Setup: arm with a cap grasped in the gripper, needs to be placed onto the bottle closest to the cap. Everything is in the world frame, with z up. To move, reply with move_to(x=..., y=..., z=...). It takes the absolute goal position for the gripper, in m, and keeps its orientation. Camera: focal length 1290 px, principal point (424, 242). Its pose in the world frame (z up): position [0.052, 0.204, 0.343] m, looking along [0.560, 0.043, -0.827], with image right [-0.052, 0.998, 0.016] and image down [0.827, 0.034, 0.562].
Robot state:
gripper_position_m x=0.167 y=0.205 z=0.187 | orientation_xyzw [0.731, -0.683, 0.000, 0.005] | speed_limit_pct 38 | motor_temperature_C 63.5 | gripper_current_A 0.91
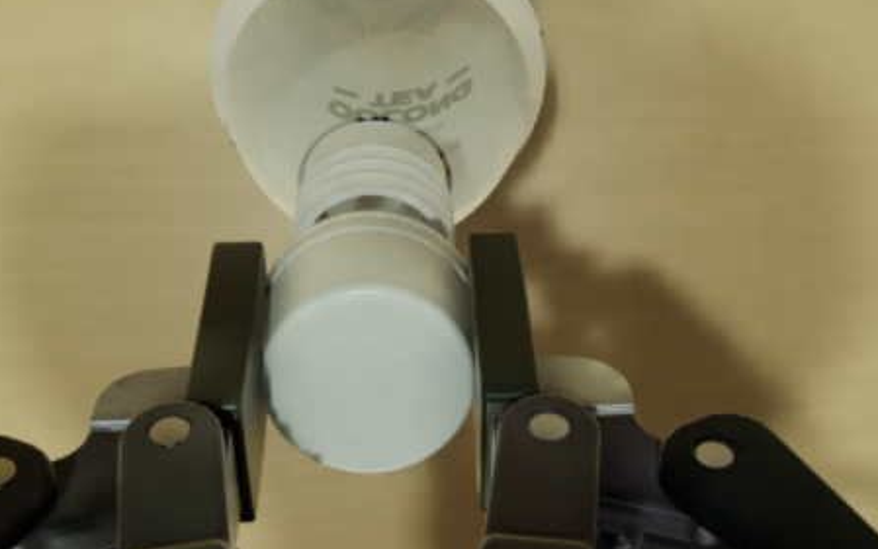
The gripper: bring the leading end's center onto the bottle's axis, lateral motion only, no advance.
move_to(x=0.167, y=0.205, z=0.187)
